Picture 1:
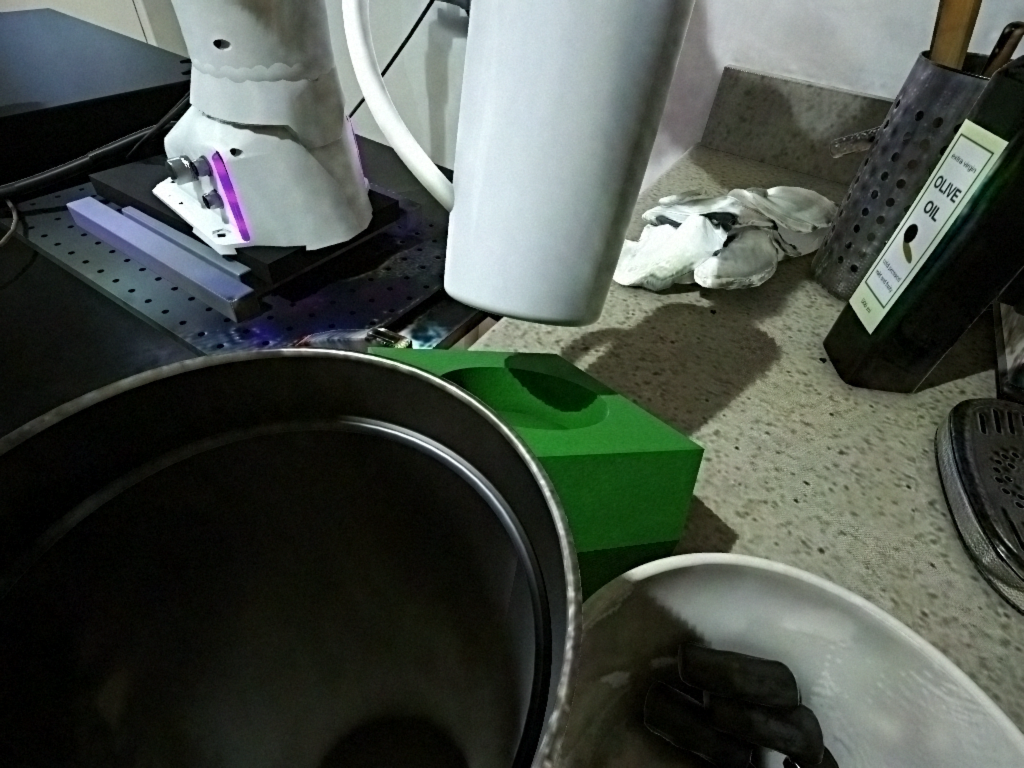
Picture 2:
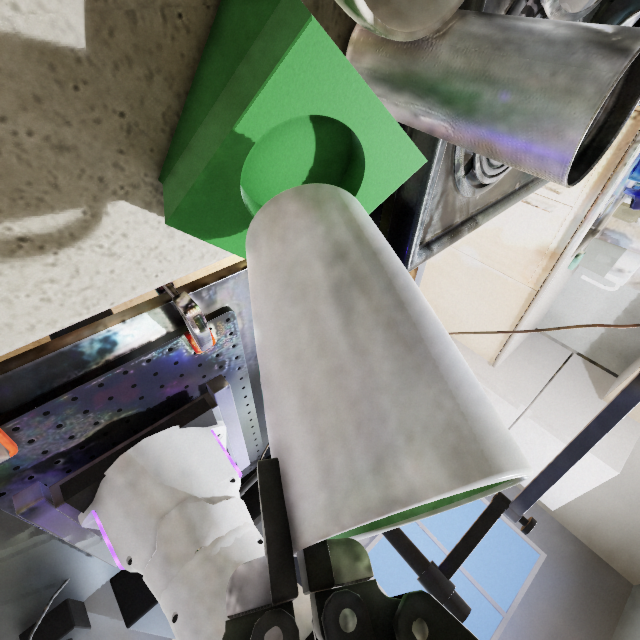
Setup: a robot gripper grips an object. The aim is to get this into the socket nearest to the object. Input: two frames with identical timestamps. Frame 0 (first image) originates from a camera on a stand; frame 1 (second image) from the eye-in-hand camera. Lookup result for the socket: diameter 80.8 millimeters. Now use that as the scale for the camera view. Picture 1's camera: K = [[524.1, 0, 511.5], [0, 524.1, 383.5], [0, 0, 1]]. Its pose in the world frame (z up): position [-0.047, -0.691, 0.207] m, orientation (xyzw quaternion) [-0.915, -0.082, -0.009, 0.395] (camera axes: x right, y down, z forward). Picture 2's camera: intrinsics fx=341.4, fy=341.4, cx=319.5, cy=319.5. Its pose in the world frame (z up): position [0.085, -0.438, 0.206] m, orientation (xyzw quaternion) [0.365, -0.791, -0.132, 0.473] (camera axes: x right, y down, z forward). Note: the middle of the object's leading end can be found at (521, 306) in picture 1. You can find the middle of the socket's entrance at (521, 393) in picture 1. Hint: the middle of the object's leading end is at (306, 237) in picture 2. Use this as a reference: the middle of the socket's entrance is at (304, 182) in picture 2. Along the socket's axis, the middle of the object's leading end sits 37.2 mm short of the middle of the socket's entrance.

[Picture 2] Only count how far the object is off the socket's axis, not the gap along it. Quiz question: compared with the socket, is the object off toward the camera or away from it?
Away from it
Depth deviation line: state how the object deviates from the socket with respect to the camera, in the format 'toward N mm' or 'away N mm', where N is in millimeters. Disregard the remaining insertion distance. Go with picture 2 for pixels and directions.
away 6.9 mm
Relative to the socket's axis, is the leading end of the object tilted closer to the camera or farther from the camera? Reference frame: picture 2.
Farther
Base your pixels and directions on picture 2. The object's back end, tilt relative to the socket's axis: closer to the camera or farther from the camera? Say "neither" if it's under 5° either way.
neither
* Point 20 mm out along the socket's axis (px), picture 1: (528, 351)
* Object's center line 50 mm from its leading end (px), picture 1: (544, 191)
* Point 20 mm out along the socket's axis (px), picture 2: (313, 202)
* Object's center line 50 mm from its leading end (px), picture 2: (329, 300)
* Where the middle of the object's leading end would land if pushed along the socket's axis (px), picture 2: (291, 198)
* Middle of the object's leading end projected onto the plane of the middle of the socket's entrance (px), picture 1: (510, 384)
